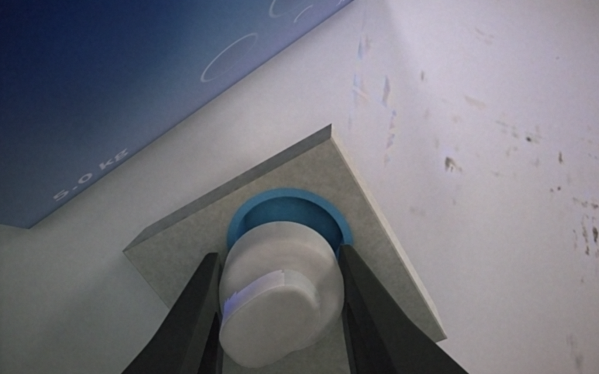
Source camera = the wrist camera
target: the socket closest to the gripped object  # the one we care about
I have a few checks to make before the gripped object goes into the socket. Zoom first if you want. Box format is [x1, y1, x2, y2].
[170, 150, 390, 370]
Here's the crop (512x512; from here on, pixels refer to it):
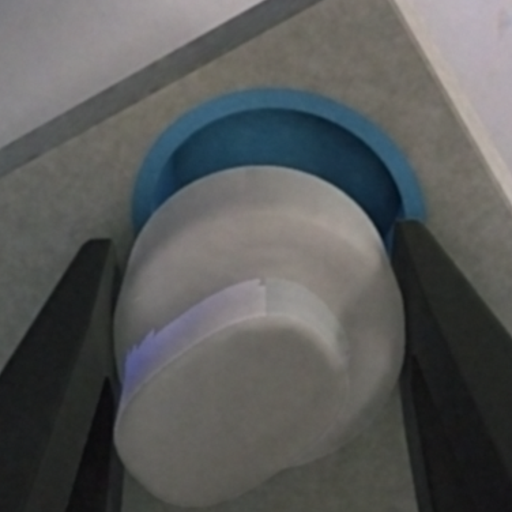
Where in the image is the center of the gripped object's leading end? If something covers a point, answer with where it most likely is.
(259, 289)
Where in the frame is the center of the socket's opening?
(277, 226)
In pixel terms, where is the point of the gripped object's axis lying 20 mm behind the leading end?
(262, 376)
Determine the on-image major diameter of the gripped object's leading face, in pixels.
264 px
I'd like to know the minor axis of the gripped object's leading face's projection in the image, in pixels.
240 px
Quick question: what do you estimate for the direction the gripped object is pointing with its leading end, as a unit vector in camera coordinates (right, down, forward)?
[-0.06, -0.24, 0.97]
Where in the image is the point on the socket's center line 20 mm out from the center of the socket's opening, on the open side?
(259, 310)
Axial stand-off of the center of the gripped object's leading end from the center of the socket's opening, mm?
12.9 mm
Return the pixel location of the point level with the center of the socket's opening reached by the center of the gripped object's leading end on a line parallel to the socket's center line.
(270, 237)
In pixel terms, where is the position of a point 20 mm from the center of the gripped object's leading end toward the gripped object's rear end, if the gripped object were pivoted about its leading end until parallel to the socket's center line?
(235, 395)
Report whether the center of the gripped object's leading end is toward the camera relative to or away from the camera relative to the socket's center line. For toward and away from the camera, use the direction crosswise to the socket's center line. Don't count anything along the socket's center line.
Away
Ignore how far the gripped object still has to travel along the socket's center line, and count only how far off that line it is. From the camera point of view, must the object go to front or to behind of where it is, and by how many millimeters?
To front, 2.1 mm
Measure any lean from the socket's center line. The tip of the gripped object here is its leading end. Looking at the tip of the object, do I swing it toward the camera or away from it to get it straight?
Toward
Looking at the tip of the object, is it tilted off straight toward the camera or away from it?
Away
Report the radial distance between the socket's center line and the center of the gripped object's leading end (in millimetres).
2.1 mm
